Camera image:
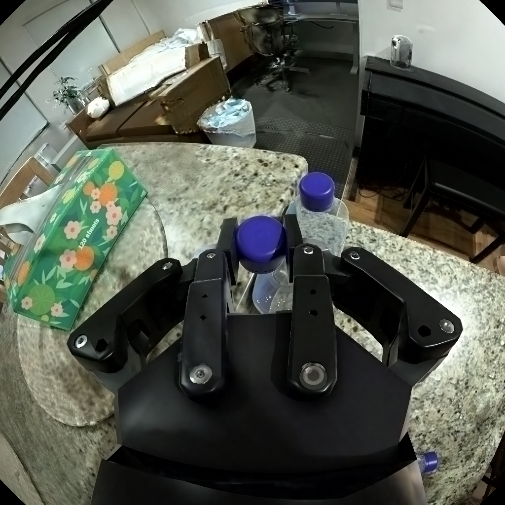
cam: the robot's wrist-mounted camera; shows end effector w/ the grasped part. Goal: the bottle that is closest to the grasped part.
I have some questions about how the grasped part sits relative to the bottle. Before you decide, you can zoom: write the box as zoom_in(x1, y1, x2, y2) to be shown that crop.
zoom_in(210, 220, 350, 360)
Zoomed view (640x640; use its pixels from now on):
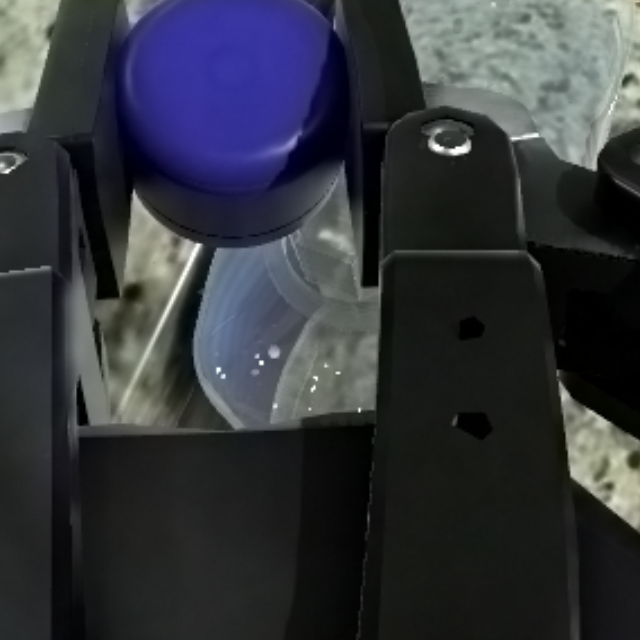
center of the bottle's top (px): [353, 188]
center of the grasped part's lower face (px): [233, 147]
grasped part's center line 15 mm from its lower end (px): [232, 92]
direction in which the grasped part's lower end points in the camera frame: [0.04, 0.45, 0.89]
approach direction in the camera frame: [0.21, 0.44, 0.87]
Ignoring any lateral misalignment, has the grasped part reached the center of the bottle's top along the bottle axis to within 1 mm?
no
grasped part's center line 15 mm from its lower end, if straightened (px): [211, 93]
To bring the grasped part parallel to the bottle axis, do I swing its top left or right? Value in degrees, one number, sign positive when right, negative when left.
-10
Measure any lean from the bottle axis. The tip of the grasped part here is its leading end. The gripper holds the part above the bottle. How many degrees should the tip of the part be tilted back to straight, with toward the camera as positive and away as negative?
+2°
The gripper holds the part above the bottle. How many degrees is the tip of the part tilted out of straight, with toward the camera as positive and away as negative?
-2°
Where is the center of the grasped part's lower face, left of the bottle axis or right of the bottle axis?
left
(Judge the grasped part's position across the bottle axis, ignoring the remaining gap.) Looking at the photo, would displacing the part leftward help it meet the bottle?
No
